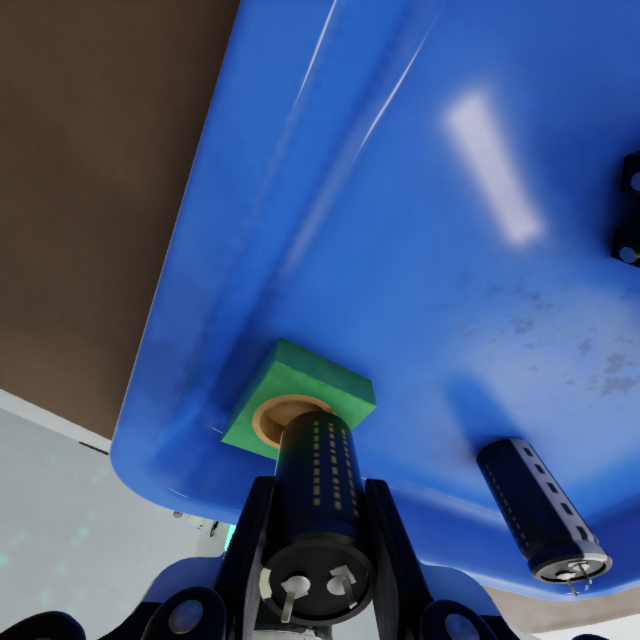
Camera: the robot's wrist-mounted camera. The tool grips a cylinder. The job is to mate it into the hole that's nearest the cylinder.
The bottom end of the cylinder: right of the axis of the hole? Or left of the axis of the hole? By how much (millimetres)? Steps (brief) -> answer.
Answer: Leading end at [317, 441], hole at [295, 425]
Gap along the axis ≈ 6.7 mm
Pushed straight in, it lands at [317, 428]
Its miss has a component of 21.4 px right
Scale that way ≈ 2.28 px/mm
Offset = 21.4 / 2.28 = 9.4 mm
=> 9.4 mm right

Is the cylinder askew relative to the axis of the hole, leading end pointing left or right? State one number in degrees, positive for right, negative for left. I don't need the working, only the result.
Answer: 0

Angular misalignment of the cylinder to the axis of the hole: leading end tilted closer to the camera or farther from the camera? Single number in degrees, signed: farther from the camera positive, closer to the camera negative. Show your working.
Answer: If it were straight, the cylinder would be seen about 55° from end-on
It's seen about 38° from end-on
Its tail end leans 55 - 38 = 17° closer to the camera, so its leading end points farther from the camera
=> +17

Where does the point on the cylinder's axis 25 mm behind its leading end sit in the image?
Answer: [317, 491]

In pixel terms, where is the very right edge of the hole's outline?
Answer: [331, 426]

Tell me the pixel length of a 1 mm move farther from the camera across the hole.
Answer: 1.5

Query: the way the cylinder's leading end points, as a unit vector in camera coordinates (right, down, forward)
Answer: [-0.02, -0.24, 0.97]

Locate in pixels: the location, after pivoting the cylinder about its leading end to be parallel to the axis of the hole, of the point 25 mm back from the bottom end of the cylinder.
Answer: [316, 506]
